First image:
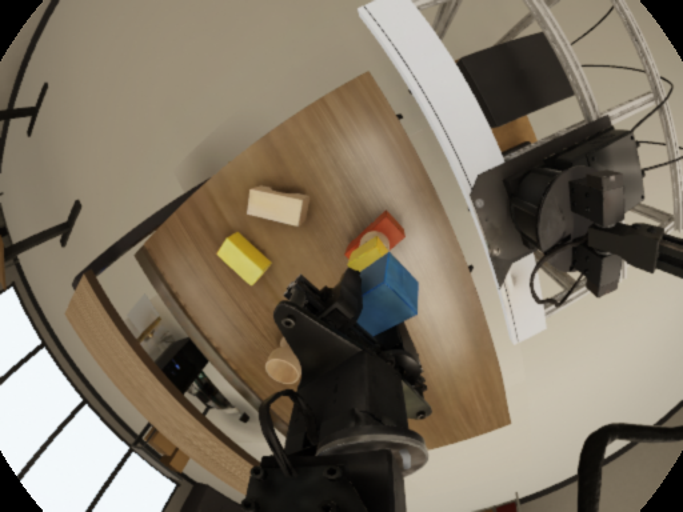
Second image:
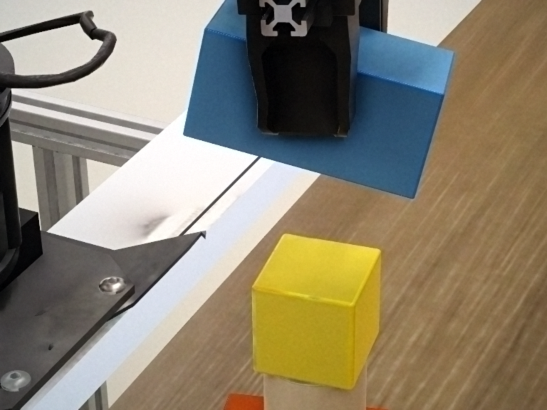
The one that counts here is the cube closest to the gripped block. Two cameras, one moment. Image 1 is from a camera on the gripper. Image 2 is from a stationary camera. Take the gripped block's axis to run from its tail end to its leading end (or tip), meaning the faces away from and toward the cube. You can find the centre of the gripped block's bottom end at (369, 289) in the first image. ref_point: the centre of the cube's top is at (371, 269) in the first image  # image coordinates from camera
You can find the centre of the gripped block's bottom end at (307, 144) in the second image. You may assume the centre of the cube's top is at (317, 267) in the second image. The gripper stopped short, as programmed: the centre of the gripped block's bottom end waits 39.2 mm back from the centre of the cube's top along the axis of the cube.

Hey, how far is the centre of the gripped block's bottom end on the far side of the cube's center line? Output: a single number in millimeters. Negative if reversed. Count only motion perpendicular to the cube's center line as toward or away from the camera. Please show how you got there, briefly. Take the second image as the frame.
The second image: leading end at (307, 144), cube at (317, 267)
The first image: leading end at (369, 289), cube at (371, 269)
Let g be the gap along the axis, d the offset away from the second image's camera, and s the offset to the right in the second image
s ≈ -2.8 mm
In the second image it looks 32.2 mm out along the axis: 0.83 g + 0.56 d = 32.2
In the first image it looks 1.0 mm across the axis (right is positive): 0.86 d - 0.51 s = 1.0
Solving: g = 39.1 mm, d = -0.5 mm
So: -0.5

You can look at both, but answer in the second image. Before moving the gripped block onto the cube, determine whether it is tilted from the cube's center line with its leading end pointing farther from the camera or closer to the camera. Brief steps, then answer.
If it were straight, the gripped block would be seen about 61° from end-on
It's seen about 64° from end-on
Its tail end leans 64 - 61 = 3° farther from the camera, so its leading end points closer to the camera
So: closer

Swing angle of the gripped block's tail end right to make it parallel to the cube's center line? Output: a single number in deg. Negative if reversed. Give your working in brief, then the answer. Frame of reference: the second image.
Leading end at (307, 144)
10 mm back along its center line: (316, 110)
If it were straight, that would be at (307, 110)
The difference has a component of 8.3 px right
At about 3.87 px/mm, that's 8.3 / 3.87 = 2.1 mm
Its tail end leans asin(2.1 / 10) = 12° that way, so its leading end points left
So: -12

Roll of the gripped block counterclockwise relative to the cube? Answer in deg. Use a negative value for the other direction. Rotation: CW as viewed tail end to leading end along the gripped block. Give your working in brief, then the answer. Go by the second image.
Across its leading end, its midline runs from (196, 113) to (420, 175)
Matched to the cube, that would run from (199, 108) to (418, 180)
So it's rolled about 6° counterclockwise
So: 6
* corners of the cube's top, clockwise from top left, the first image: (346, 265), (375, 245), (396, 273), (367, 291)
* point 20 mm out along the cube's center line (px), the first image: (369, 280)
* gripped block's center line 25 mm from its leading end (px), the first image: (363, 314)
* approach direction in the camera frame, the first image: [0.16, -0.36, 0.92]
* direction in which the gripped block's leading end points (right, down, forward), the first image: [0.24, -0.53, 0.81]
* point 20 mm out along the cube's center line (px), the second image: (318, 205)
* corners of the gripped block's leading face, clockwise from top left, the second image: (209, 91), (426, 152), (413, 201), (182, 135)
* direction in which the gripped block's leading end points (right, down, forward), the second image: [-0.20, 0.86, 0.48]
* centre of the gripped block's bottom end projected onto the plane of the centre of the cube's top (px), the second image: (307, 268)
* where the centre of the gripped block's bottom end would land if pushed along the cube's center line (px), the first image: (372, 266)

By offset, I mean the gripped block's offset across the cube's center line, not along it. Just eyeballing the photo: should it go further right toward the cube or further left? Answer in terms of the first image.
It should go further left.

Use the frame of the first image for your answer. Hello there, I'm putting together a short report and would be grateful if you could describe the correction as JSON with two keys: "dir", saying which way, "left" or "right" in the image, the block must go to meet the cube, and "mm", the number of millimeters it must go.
{"dir": "left", "mm": 1.0}
